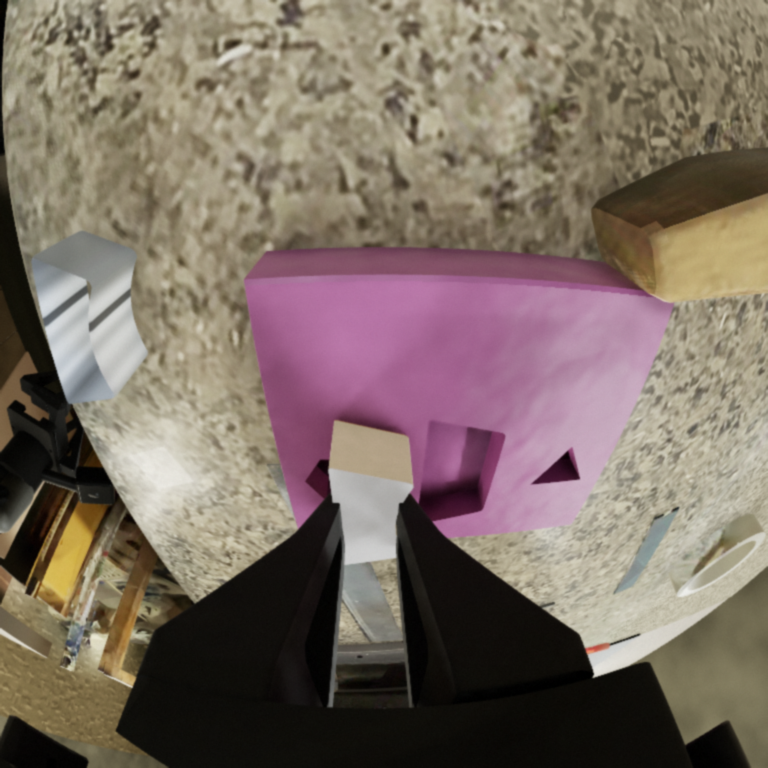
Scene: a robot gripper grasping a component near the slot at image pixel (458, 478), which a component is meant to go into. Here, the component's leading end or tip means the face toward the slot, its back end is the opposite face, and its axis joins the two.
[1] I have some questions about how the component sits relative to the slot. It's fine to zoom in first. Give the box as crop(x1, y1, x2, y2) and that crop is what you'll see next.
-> crop(160, 160, 620, 620)
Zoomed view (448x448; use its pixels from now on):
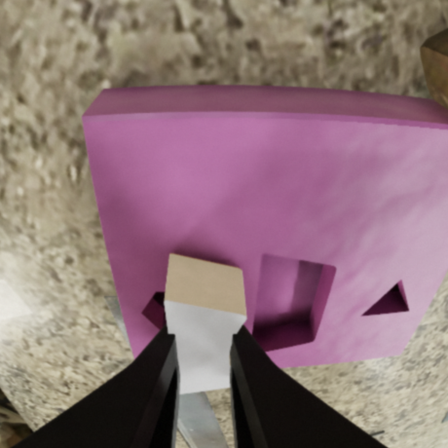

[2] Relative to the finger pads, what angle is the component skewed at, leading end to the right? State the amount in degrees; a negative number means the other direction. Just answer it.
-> 0

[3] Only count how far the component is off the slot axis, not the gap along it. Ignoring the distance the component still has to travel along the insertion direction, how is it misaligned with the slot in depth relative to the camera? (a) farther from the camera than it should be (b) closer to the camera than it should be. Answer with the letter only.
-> b

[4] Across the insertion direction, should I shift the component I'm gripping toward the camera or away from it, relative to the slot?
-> I should shift it away from the camera.
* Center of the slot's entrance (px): (290, 310)
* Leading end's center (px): (207, 309)
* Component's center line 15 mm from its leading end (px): (207, 347)

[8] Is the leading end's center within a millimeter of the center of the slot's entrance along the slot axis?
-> Yes
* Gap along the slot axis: 1.0 mm
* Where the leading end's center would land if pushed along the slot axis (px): (207, 307)
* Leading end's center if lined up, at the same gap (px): (291, 312)
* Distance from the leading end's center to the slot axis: 27.9 mm
